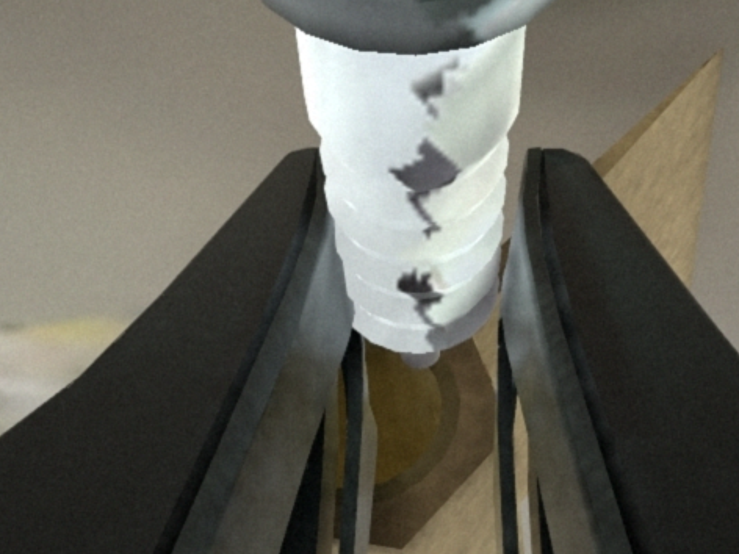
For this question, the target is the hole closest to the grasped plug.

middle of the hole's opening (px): [356, 409]
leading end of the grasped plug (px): [420, 351]
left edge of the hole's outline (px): [271, 431]
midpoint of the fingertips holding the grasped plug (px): [424, 226]
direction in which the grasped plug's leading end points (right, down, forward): [-0.03, 0.57, 0.82]
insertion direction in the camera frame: [0.06, 0.58, 0.81]
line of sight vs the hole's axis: 30°
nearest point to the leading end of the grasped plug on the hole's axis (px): [335, 339]
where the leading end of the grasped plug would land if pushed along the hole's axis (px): [433, 420]
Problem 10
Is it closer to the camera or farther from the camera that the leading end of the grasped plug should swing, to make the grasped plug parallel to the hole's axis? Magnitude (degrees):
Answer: 2° closer
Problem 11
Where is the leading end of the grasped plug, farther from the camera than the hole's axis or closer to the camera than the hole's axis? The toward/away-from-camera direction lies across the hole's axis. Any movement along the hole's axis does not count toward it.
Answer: closer
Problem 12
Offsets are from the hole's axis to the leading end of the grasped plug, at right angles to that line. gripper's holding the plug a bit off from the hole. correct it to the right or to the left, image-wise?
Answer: to the left
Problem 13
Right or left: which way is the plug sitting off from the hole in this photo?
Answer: right
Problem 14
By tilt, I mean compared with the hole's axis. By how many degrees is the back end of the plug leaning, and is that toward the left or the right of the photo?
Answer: 5°, toward the right.
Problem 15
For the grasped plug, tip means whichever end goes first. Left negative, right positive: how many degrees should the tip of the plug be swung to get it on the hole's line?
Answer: 5°
